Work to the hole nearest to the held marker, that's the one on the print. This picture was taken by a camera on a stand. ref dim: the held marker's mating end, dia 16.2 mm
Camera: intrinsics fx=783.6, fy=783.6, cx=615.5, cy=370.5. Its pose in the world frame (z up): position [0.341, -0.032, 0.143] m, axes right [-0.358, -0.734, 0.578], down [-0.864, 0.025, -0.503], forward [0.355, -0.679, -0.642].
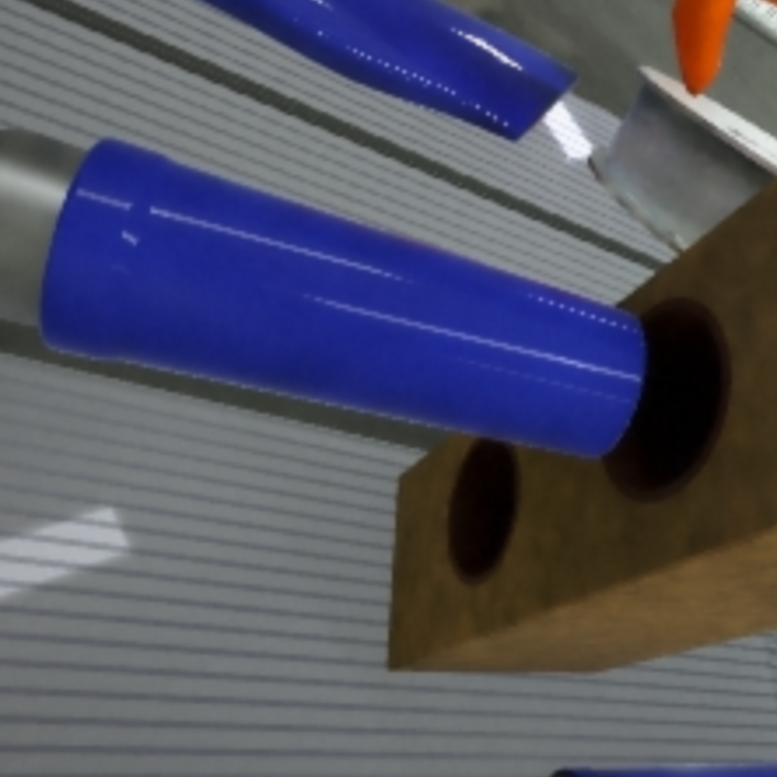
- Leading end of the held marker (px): (610,385)
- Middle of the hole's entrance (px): (657,398)
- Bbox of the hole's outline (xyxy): [604, 309, 722, 490]
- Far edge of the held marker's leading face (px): (582,378)
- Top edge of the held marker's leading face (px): (629,312)
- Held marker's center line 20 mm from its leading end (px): (419,334)
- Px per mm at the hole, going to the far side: 5.8
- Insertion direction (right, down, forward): [0.80, 0.22, 0.55]
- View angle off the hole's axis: 53 degrees
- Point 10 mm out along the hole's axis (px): (577,377)
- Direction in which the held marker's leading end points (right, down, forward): [0.88, 0.24, 0.41]
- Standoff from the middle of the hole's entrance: 4.7 mm
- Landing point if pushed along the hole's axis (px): (645,394)
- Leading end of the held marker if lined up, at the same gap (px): (621,388)
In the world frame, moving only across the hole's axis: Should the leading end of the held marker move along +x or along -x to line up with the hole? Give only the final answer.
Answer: -x
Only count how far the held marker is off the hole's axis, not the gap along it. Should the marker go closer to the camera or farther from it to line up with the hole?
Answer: Closer
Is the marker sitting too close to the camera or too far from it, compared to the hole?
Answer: Too far
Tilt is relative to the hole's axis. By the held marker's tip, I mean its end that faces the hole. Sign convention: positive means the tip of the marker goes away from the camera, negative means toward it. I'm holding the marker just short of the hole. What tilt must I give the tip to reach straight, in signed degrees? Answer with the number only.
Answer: 9
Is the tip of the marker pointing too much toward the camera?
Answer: Yes
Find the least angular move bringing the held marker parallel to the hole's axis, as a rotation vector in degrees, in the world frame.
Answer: [7, -2, 6]
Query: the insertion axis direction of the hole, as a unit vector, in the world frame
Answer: [-0.28, -0.96, 0.00]
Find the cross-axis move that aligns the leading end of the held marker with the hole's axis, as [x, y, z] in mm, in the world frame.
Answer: [-1.4, 0.4, 1.7]
